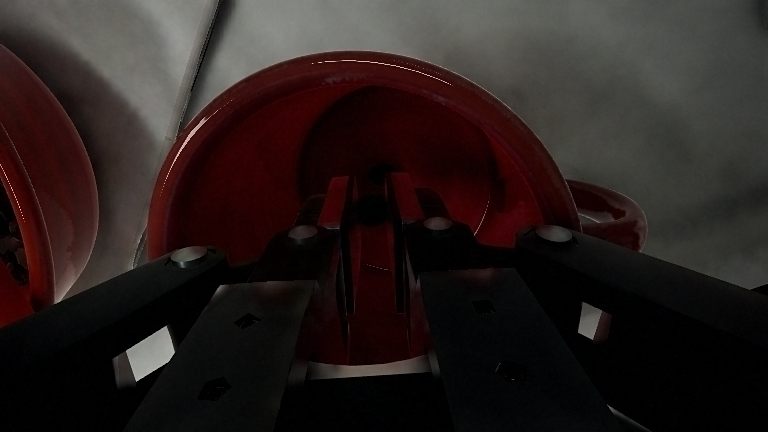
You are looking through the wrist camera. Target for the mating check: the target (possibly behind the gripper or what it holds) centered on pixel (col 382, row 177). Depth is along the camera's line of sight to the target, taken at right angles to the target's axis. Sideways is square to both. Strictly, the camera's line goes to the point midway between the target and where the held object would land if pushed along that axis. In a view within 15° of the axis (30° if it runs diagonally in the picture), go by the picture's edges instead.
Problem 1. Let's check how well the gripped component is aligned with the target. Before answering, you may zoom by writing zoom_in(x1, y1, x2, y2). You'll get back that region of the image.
zoom_in(320, 150, 420, 250)
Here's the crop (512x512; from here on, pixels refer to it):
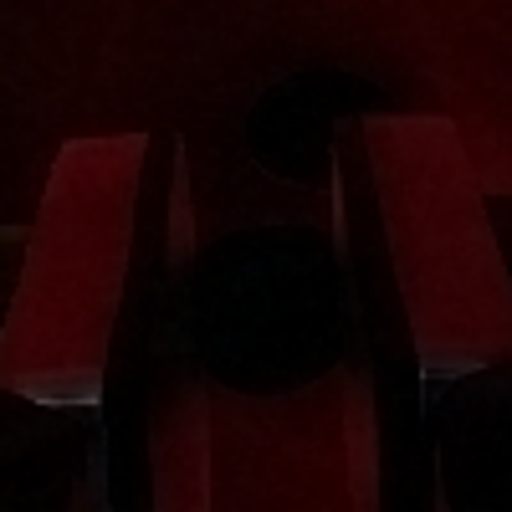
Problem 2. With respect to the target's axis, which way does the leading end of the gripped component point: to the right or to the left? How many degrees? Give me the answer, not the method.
0°
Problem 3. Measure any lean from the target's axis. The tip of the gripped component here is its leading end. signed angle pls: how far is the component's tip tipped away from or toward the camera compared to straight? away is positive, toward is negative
+11°
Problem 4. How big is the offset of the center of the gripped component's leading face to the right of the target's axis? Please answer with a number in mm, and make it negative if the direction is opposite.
+2.2
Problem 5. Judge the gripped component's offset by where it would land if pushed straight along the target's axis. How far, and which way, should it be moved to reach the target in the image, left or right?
2.2 mm left
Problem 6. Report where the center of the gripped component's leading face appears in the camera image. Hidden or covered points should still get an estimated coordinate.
(274, 298)
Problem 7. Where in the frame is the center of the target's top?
(318, 139)
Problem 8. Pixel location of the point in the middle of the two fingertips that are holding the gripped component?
(270, 313)
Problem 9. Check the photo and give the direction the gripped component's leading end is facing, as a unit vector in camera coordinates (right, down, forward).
[0.05, -0.18, 0.98]
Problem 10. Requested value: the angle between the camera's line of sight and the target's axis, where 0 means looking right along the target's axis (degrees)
17°
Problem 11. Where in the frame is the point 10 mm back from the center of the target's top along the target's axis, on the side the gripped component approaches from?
(298, 176)
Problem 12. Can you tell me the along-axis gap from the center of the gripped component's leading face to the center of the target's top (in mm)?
34.4 mm
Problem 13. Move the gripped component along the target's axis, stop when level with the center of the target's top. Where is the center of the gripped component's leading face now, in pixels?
(351, 142)
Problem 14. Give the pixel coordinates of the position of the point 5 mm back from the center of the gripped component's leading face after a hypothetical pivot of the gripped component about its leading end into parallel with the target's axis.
(259, 328)
